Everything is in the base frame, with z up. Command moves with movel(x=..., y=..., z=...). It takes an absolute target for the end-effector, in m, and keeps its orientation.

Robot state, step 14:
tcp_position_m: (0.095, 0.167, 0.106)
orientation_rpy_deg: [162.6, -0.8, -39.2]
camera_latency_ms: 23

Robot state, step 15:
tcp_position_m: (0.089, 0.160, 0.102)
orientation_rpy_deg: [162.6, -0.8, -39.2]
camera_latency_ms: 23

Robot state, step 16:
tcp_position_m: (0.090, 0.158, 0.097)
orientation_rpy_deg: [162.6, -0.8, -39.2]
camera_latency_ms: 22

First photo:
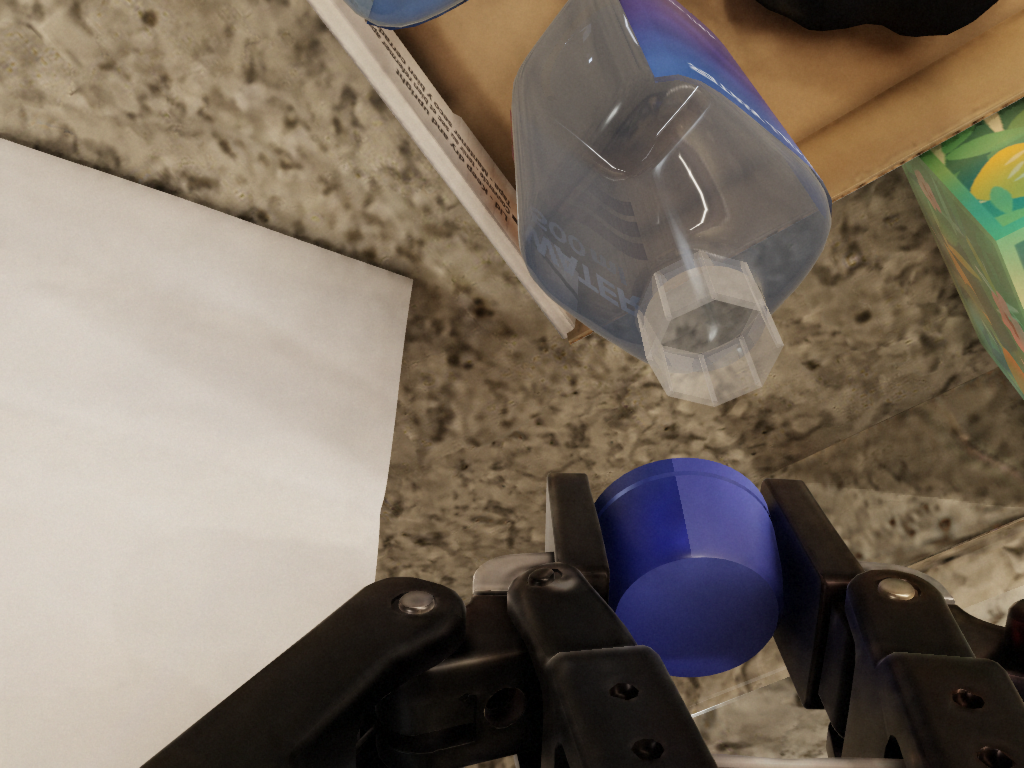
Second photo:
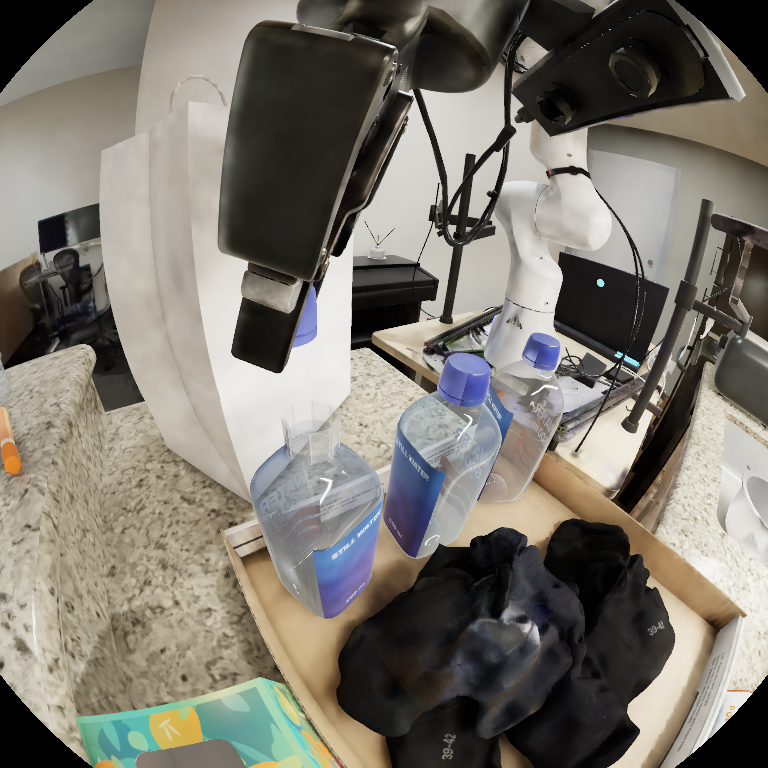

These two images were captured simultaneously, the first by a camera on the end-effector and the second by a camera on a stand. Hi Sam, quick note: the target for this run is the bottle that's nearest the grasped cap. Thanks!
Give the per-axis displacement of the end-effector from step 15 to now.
(0.001, -0.002, -0.005)
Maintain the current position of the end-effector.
movel(x=0.090, y=0.158, z=0.097)
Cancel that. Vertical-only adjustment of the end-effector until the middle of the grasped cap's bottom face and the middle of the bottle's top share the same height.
movel(x=0.090, y=0.158, z=0.063)
